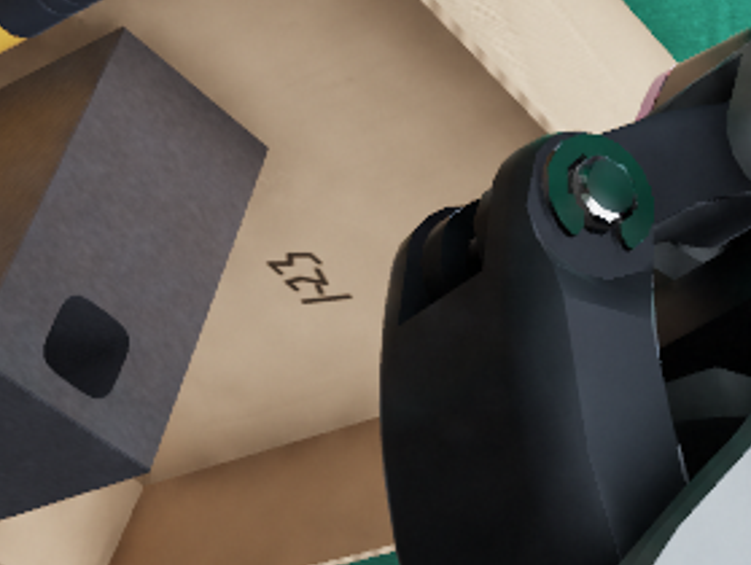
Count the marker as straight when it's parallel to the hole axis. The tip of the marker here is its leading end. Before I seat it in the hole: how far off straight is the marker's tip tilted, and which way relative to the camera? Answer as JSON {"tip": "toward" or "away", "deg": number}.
{"tip": "away", "deg": 27.3}

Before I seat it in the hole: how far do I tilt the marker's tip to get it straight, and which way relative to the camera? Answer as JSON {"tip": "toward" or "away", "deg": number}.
{"tip": "toward", "deg": 27.3}
